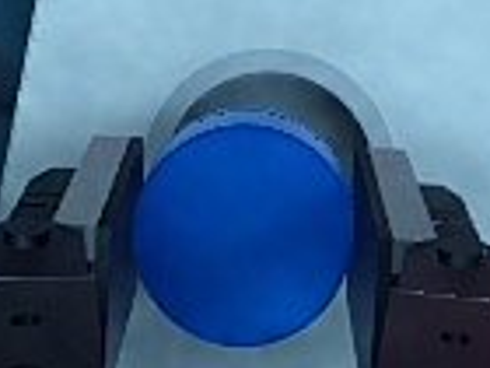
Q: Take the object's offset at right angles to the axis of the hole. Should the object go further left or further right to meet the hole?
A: right
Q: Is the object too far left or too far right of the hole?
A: left
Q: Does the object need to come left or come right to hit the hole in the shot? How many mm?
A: Right, 3.1 mm
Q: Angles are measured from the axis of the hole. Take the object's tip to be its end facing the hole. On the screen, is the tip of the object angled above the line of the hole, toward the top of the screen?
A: No
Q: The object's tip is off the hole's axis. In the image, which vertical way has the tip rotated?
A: Down
